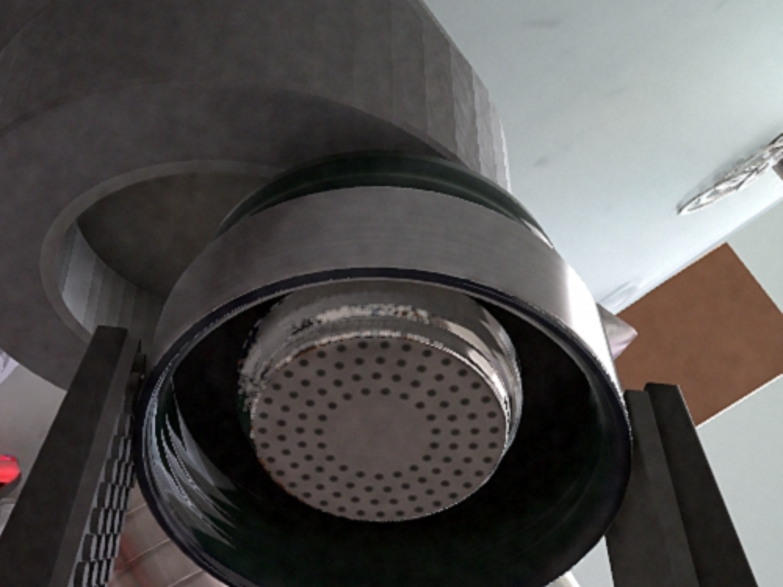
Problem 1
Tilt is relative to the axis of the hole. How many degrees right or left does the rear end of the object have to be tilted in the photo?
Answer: 2° right.

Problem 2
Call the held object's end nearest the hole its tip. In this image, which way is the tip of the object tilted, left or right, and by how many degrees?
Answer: Right, 2 degrees

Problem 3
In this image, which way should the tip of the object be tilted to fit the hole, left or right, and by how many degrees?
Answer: Left, 2 degrees

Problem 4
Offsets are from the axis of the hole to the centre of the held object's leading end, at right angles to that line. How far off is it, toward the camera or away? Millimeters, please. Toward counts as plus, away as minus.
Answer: +10.6 mm

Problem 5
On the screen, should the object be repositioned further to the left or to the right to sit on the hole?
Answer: It should be repositioned further to the left.

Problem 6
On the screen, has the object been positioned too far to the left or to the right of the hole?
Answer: It has been positioned too far to the right.

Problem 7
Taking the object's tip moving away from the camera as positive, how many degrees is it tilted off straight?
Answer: 16°
